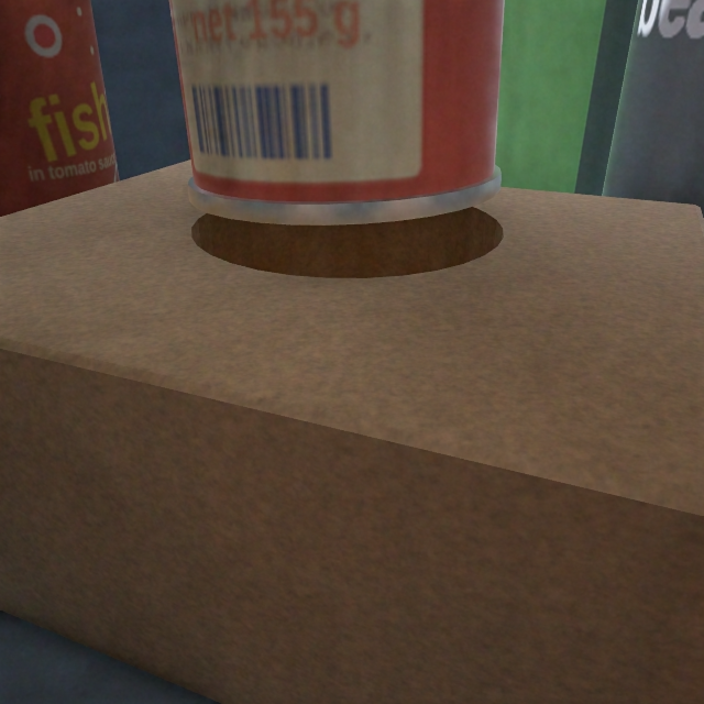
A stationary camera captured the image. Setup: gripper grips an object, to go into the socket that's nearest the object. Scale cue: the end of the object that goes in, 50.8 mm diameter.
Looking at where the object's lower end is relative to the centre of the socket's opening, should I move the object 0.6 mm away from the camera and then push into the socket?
Not yet. That move goes the wrong way. Tilt the object's tail end 2 deg right and 2 deg towards the camera, pivoting on its bottom. Shift the object 0.6 mm towards the camera. Then slide it straight in.
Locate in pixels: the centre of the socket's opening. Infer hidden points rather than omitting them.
(347, 223)
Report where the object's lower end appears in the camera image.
(344, 188)
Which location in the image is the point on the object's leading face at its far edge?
(345, 164)
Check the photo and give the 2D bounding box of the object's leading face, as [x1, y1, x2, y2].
[189, 164, 500, 225]
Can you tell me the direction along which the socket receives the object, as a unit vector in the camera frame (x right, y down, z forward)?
[-0.01, 0.89, 0.46]
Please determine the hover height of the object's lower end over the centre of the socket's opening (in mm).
5.8 mm
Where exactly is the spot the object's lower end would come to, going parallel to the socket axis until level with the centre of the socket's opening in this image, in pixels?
(344, 222)
